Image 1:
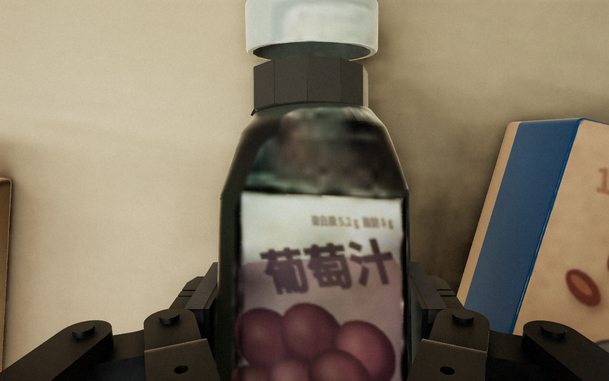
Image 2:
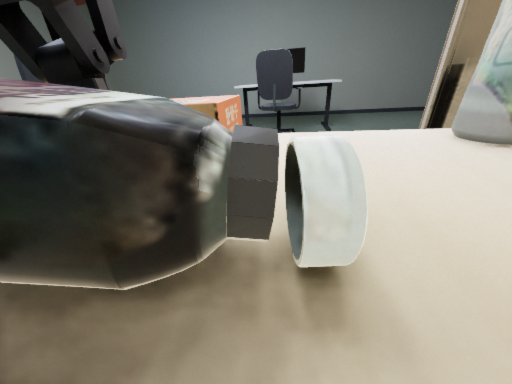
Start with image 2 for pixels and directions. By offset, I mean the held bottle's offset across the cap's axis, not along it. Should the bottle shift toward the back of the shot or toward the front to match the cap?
Toward the back

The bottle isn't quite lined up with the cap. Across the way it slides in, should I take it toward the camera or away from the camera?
away

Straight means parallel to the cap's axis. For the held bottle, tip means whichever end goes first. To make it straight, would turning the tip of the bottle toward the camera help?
Yes

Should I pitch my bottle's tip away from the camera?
No.

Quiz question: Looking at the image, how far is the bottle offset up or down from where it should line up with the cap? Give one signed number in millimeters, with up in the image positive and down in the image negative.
+5.6 mm

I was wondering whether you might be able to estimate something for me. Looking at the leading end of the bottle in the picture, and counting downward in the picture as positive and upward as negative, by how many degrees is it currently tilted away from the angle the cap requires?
+7°
